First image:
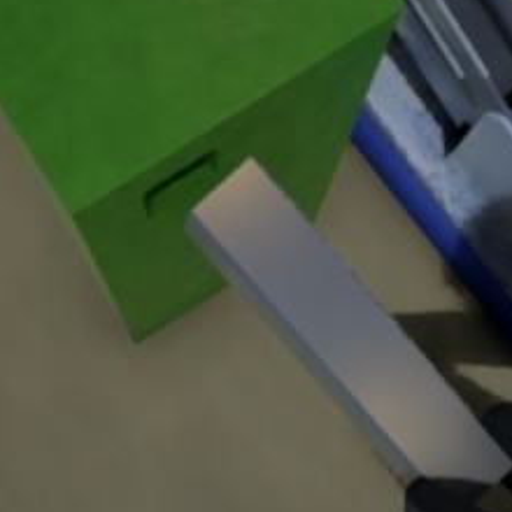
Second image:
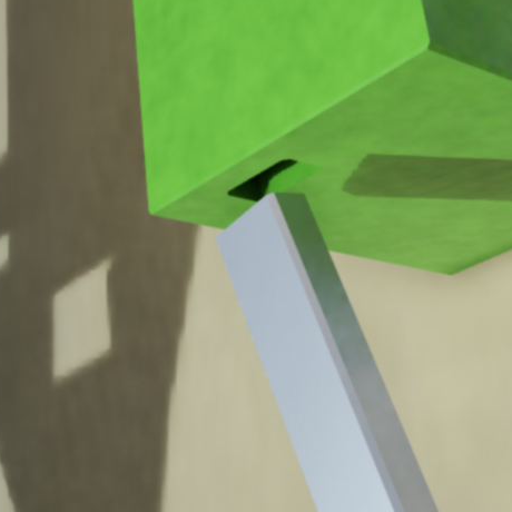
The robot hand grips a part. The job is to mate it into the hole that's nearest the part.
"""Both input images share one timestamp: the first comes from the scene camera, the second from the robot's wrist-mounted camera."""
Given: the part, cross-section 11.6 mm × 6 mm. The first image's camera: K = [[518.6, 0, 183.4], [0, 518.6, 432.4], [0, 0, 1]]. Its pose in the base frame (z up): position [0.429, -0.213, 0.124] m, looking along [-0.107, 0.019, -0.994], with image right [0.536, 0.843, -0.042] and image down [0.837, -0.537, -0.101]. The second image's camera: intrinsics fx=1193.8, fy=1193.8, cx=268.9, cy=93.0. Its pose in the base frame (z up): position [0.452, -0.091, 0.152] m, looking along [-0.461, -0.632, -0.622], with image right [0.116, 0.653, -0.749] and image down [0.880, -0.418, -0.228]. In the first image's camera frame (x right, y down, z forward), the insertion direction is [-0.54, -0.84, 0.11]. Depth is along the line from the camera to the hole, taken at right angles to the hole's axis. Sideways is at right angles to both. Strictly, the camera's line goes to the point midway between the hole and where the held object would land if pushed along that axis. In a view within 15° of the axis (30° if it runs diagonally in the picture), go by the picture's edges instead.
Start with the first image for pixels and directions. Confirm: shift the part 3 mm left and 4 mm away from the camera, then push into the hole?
Not yet. Swing the part's tail end 6 deg left and 12 deg towards the camera, pivoting on its leading end. Then make that move, and push it straight in.
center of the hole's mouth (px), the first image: [181, 184]
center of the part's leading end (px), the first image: [217, 193]
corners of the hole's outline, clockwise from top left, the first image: [142, 194], [218, 146], [217, 175], [147, 219]
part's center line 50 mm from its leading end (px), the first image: [459, 472]
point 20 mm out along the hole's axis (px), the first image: [258, 297]
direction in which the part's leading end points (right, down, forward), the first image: [-0.67, -0.74, -0.07]
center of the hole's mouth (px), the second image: [273, 181]
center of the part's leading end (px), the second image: [257, 217]
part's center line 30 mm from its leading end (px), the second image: [350, 450]
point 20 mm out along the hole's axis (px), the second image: [292, 331]
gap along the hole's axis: 7 mm
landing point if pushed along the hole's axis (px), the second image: [251, 168]
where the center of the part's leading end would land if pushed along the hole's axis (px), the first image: [191, 154]
